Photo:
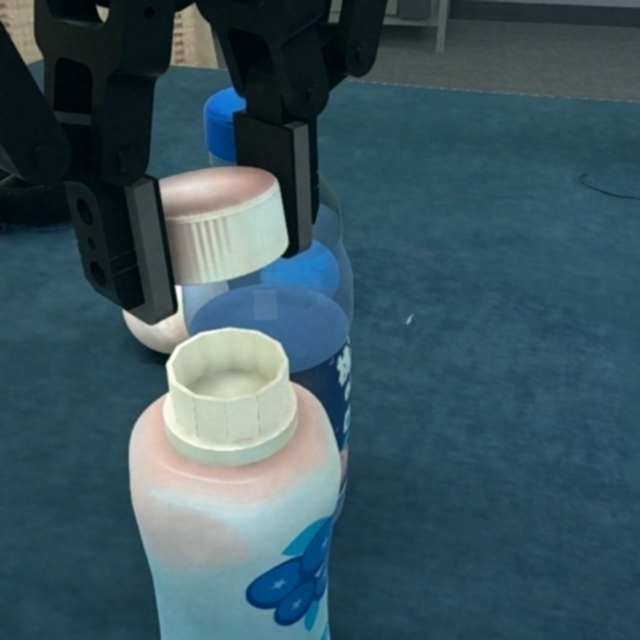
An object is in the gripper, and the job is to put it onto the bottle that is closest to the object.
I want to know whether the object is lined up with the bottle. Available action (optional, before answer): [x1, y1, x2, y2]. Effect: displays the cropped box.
[30, 80, 390, 440]
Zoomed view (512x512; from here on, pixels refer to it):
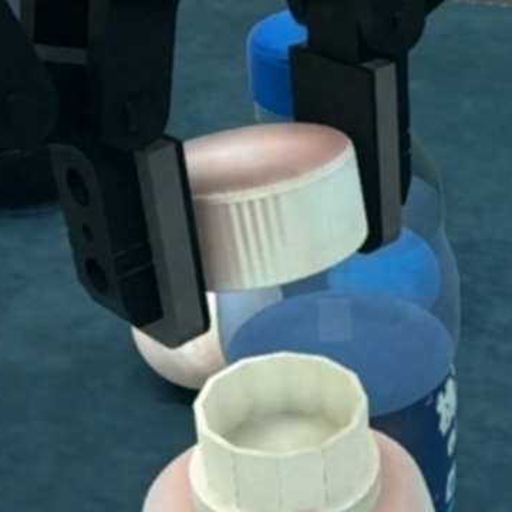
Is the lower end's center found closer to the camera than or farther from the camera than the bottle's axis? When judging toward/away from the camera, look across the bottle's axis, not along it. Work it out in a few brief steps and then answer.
Lower end at (260, 247), bottle at (281, 401)
Gap along the axis ≈ 34.1 mm
Pushed straight on, it lands at (272, 394)
Its miss has a component of 7.7 px farther from the camera
Scale that way ≈ 3.03 px/mm
Offset = 7.7 / 3.03 = 2.5 mm
So: farther
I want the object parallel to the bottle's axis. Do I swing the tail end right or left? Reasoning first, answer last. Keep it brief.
Lower end at (260, 247)
10 mm back along its center line: (249, 196)
If it were straight, that would be at (256, 199)
The difference has a component of 6.1 px left
At about 5.59 px/mm, that's 6.1 / 5.59 = 1.1 mm
Its tail end leans asin(1.1 / 10) = 6° that way, so its lower end points right
So: right
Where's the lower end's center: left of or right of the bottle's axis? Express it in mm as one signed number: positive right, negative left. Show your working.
Lower end at (260, 247), bottle at (281, 401)
Gap along the axis ≈ 34.1 mm
Pushed straight on, it lands at (272, 394)
Its miss has a component of 7.8 px left
Scale that way ≈ 5.04 px/mm
Offset = 7.8 / 5.04 = 1.5 mm
So: -1.5
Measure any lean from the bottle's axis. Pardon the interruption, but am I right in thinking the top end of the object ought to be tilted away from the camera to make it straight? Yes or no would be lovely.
No
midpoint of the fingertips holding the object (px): (259, 251)
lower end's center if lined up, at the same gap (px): (269, 254)
